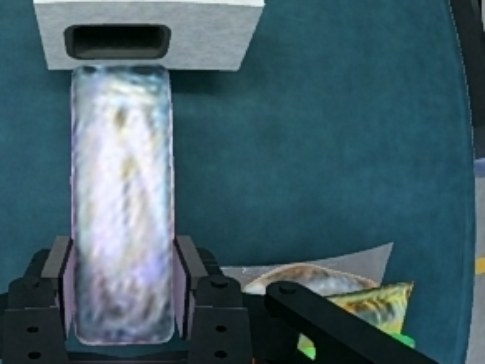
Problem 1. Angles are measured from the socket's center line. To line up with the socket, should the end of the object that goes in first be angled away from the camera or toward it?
away
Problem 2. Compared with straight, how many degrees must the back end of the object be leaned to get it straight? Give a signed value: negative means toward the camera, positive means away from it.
-10°
